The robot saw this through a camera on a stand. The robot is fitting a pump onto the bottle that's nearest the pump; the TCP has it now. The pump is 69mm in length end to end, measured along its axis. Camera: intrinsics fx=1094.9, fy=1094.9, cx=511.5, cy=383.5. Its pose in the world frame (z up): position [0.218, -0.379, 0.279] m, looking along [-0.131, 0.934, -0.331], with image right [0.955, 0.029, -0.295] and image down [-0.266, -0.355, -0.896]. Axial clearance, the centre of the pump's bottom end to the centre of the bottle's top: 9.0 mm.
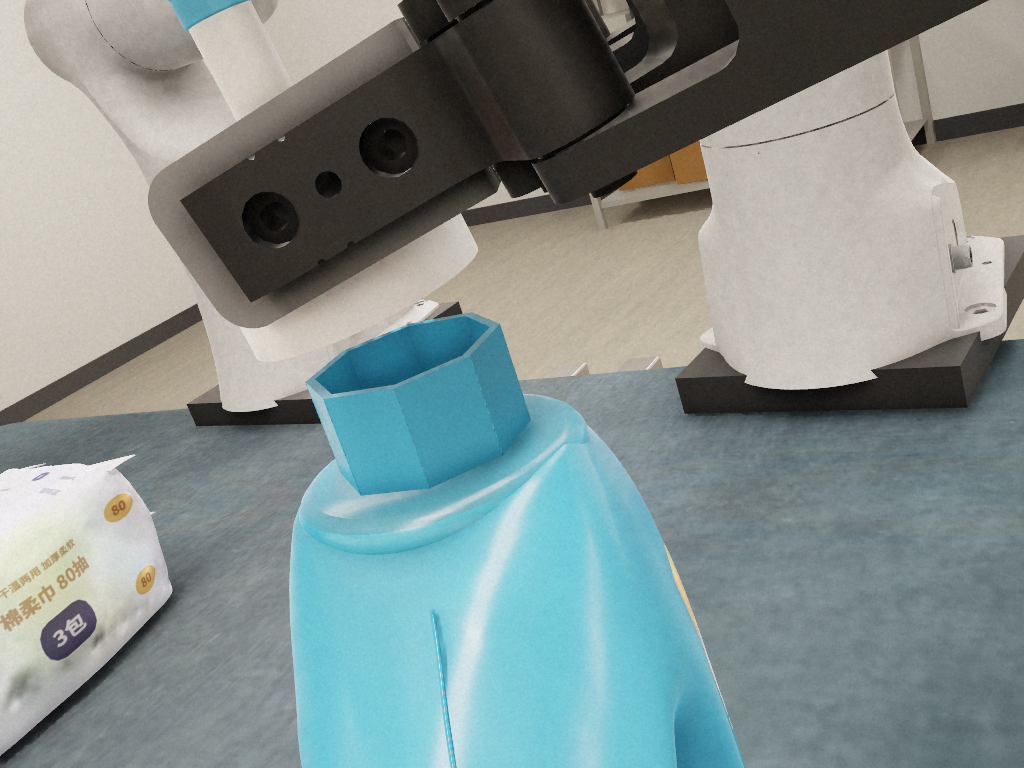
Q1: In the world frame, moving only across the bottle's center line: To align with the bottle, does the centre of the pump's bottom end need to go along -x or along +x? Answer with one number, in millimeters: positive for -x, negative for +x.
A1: -2
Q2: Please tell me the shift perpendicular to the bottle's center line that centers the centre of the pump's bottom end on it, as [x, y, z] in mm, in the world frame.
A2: [2.3, -0.3, 0.0]
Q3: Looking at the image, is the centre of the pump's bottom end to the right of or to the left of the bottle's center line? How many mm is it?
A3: Left, 2 mm
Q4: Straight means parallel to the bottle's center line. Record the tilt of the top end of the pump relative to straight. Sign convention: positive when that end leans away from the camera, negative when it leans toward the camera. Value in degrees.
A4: 2°
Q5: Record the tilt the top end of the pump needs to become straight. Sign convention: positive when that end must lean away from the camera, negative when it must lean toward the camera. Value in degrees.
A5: -2°
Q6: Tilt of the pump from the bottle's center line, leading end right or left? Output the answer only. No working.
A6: Right
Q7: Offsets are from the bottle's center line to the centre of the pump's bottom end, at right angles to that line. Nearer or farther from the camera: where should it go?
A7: nearer
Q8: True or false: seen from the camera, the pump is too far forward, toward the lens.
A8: False
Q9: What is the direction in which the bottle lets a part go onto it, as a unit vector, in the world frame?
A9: [0.00, 0.00, -1.00]
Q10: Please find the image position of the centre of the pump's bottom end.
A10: (367, 300)
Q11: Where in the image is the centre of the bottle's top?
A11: (401, 352)
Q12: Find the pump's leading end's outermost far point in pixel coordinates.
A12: (361, 280)
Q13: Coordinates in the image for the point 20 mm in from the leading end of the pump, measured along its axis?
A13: (301, 173)
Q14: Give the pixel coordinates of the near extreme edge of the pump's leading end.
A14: (374, 325)
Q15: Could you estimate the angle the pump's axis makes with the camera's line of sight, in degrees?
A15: 79°
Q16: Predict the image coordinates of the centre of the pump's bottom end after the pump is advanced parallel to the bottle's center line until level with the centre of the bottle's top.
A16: (387, 356)
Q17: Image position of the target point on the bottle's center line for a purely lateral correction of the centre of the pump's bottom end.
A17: (381, 296)
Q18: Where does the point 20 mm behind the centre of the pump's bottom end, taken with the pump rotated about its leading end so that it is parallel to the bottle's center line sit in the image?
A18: (318, 167)
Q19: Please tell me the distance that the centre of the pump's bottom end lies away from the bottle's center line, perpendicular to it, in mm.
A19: 2 mm
